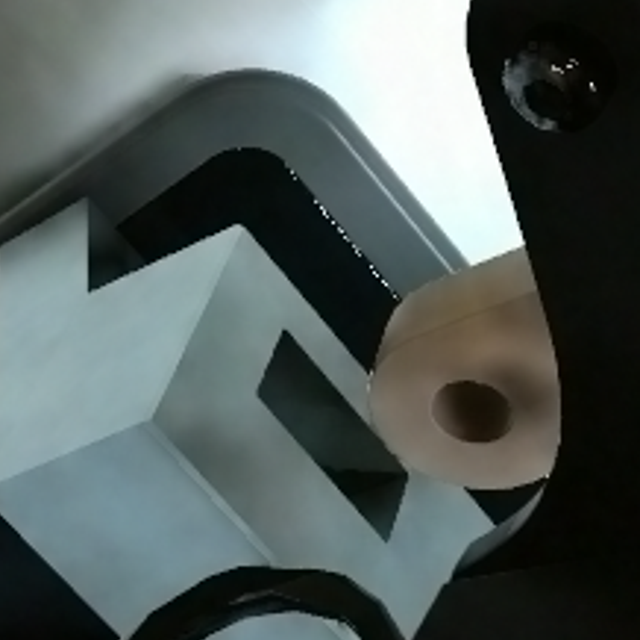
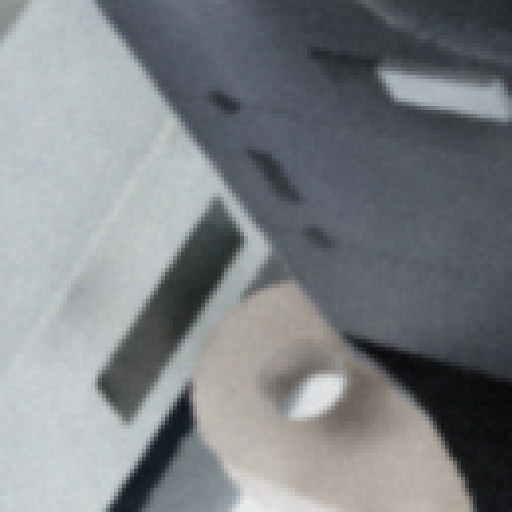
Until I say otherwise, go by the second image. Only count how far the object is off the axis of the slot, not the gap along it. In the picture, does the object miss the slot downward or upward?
It misses downward in the picture.
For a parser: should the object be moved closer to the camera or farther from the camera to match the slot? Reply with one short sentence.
It should be moved closer to the camera.
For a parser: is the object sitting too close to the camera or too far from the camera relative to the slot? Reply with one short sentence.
It is too far from the camera.
